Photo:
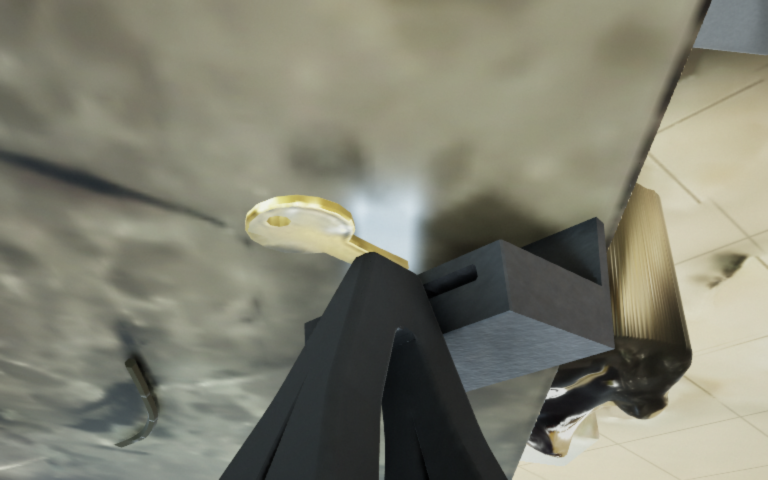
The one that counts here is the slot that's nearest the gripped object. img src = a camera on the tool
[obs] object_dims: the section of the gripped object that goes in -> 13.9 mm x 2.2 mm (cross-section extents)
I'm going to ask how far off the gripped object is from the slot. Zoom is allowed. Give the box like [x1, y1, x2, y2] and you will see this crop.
[200, 80, 590, 470]
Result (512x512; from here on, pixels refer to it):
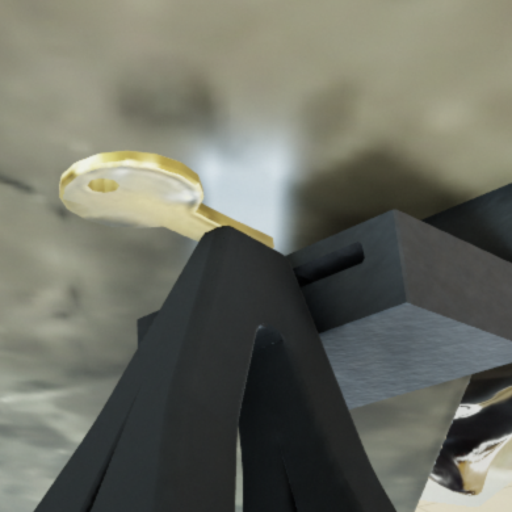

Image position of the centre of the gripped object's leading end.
(259, 249)

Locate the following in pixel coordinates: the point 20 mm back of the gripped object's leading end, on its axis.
(160, 205)

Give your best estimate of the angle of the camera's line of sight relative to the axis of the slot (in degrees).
43

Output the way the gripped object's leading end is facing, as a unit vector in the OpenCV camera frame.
[0.69, 0.33, 0.65]

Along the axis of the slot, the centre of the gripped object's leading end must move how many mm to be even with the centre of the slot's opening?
5.1 mm

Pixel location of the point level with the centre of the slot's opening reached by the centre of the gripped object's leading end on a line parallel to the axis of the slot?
(282, 258)

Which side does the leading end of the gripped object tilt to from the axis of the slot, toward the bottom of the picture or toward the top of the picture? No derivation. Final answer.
Down

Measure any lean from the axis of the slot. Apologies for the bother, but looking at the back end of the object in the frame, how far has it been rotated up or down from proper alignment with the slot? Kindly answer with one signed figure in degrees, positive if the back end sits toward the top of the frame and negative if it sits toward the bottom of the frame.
+3°

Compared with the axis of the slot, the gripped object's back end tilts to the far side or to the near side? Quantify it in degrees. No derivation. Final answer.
1° to the far side

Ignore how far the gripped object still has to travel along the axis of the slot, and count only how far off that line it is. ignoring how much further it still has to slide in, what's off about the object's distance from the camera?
it's too far

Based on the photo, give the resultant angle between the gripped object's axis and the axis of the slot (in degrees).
3
